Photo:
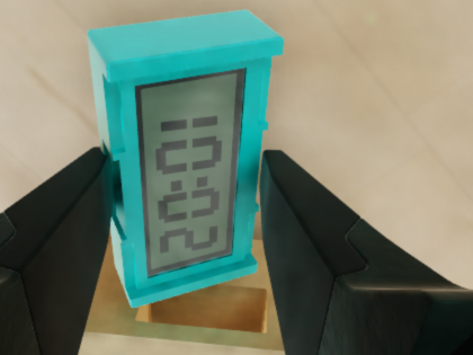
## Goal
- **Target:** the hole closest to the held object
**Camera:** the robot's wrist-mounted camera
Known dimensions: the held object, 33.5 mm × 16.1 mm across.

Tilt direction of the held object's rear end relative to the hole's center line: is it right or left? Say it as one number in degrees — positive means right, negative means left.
0

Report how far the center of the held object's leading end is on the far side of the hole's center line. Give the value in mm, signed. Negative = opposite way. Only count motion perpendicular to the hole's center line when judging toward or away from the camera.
-0.4

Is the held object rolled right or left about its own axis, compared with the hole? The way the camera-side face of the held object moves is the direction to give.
Right

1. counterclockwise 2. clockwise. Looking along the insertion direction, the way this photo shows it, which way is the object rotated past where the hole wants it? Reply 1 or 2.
1

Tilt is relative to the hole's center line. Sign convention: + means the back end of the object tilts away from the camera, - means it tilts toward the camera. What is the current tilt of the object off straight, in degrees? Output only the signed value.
-6

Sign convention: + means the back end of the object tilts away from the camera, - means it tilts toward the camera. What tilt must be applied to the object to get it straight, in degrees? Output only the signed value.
+6

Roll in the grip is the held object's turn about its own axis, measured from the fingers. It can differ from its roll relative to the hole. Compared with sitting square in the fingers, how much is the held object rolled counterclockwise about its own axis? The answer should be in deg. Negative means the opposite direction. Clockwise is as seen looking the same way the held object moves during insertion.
22

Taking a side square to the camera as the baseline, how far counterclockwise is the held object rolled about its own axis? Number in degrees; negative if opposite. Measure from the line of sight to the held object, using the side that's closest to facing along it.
20

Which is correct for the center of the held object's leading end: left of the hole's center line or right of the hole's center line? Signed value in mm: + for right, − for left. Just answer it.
-5.0

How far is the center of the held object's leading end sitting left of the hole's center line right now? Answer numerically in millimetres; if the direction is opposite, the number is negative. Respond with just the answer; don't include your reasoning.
5.0

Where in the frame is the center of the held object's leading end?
[185, 268]

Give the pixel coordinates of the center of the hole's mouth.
[203, 304]

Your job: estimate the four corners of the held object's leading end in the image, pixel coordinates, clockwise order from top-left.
[113, 264], [231, 233], [257, 273], [131, 309]

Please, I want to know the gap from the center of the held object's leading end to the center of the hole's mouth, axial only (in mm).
12.8 mm

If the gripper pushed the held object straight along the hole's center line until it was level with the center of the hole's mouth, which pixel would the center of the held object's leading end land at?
[185, 305]

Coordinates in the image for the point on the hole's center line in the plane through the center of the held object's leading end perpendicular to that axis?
[204, 268]

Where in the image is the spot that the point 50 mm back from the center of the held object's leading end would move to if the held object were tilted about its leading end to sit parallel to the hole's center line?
[184, 82]
